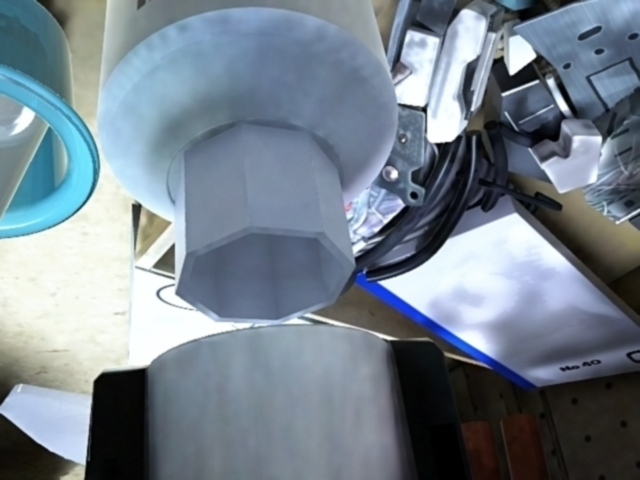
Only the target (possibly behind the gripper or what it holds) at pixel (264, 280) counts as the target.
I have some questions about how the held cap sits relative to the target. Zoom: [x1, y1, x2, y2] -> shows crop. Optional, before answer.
[90, 110, 460, 480]
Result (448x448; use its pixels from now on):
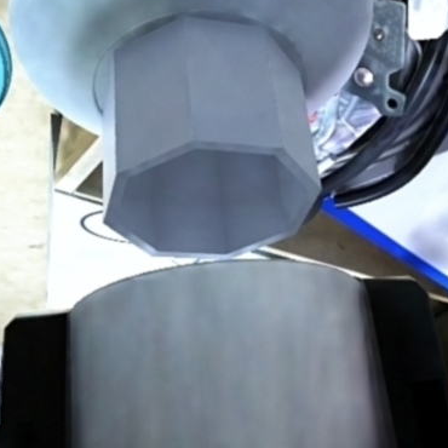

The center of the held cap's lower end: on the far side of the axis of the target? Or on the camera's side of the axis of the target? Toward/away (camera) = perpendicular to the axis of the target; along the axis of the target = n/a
camera's side

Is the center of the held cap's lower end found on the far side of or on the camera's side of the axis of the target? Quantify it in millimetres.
camera's side, 2 mm

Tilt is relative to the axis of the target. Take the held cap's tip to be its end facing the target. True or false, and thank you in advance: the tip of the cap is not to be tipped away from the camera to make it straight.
False
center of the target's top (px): (211,206)
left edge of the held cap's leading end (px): (69,323)
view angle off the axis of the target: 57°
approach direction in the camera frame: [-0.12, -0.80, 0.59]
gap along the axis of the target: 15 mm
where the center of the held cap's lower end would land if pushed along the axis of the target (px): (208,197)
